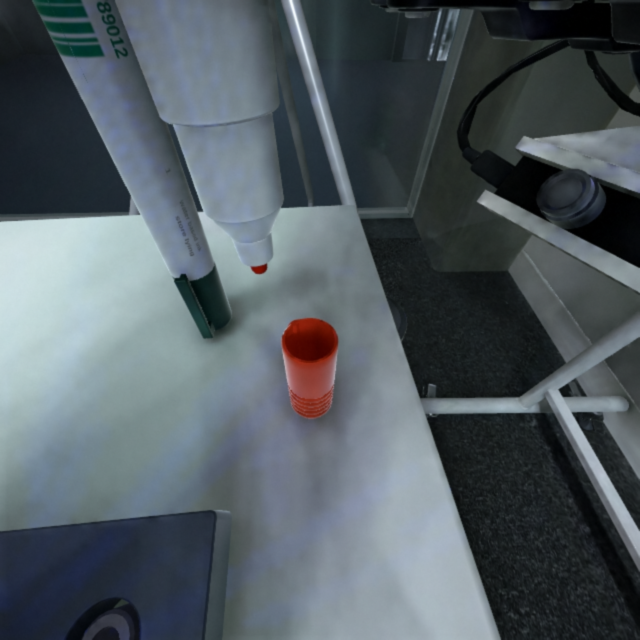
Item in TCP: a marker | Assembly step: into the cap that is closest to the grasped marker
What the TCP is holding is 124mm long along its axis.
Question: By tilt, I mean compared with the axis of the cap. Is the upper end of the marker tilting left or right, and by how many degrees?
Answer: Left, 3 degrees
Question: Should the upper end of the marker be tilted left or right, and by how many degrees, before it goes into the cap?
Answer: Right, 3 degrees
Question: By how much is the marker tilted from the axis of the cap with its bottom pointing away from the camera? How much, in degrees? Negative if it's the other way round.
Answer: -5
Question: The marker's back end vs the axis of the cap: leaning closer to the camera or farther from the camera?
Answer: Farther
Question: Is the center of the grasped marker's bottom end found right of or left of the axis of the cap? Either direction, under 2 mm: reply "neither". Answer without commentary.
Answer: Left
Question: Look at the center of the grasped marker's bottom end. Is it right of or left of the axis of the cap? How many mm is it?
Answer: Left, 10 mm
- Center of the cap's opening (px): [309, 339]
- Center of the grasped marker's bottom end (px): [260, 272]
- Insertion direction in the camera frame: [-0.01, 0.61, 0.79]
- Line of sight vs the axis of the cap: 34 deg
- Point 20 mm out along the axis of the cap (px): [308, 293]
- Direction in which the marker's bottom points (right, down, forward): [0.04, 0.67, 0.74]
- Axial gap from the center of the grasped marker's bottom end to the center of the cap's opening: 27 mm
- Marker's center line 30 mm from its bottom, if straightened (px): [230, 115]
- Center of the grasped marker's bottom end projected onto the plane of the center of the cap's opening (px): [274, 340]
